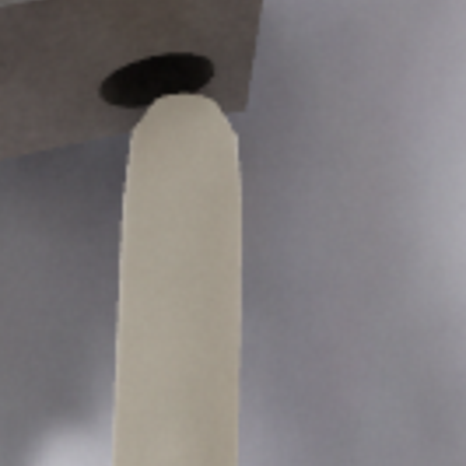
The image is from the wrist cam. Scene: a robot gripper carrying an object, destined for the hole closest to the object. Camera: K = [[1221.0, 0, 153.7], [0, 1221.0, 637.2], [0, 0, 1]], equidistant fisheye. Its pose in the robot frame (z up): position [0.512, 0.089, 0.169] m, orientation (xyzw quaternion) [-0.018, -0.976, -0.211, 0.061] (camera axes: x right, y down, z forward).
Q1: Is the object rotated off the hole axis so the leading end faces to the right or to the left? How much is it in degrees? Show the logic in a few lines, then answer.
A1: Leading end at (185, 106)
30 mm back along its center line: (178, 361)
If it were straight, that would be at (258, 355)
The difference has a component of 78.2 px to the left
At about 10.06 px/mm, that's 78.2 / 10.06 = 7.8 mm
Its back end leans asin(7.8 / 30) = 15° that way, so its leading end points to the right
Answer: Right, 15°
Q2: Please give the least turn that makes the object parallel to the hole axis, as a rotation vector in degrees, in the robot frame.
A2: [1, -8, 13]
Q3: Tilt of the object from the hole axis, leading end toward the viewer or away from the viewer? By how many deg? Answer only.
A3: Away, 3°
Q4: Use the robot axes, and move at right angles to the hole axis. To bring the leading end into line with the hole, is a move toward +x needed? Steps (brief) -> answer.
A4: Move to the right ≈ -2.1 mm, along [-0.95, -0.27, 0.14]
Move away from the viewer ≈ -1.0 mm, along [-0.26, 0.48, -0.84]
x: -2.1 × -0.95 + -1.0 × -0.26 = 2.3 mm
Answer: Yes
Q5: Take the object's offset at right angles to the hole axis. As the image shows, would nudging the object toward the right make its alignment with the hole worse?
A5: Yes
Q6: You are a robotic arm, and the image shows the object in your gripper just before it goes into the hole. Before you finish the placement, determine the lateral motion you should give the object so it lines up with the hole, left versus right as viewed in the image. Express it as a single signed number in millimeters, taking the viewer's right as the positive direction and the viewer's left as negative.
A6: -2.1 mm
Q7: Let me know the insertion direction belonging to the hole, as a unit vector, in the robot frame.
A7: [0.16, -0.83, -0.53]
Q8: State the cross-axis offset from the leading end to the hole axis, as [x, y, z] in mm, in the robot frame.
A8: [2.3, 0.1, 0.5]
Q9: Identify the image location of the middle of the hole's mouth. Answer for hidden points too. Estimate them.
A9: (157, 80)
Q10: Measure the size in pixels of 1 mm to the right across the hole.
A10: 9.3
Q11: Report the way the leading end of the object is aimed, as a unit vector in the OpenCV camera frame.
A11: [0.03, -0.99, 0.13]
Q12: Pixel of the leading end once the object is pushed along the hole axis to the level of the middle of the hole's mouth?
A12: (177, 80)
